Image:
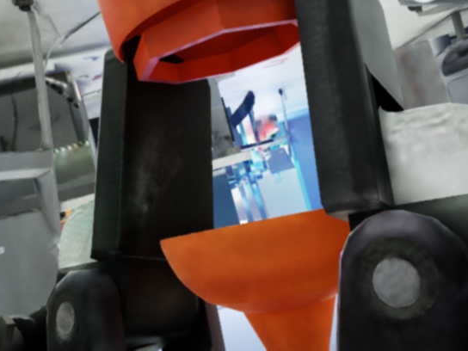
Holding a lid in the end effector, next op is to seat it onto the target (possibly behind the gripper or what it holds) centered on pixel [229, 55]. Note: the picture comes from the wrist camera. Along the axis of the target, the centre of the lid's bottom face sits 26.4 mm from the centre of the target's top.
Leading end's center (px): (272, 216)
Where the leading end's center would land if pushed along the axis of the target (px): (228, 56)

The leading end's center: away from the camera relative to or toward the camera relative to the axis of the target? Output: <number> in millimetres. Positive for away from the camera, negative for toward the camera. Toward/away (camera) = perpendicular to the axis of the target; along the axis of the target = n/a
0.0

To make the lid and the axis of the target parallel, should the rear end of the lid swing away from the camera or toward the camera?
Away

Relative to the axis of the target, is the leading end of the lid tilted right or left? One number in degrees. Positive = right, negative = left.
+6
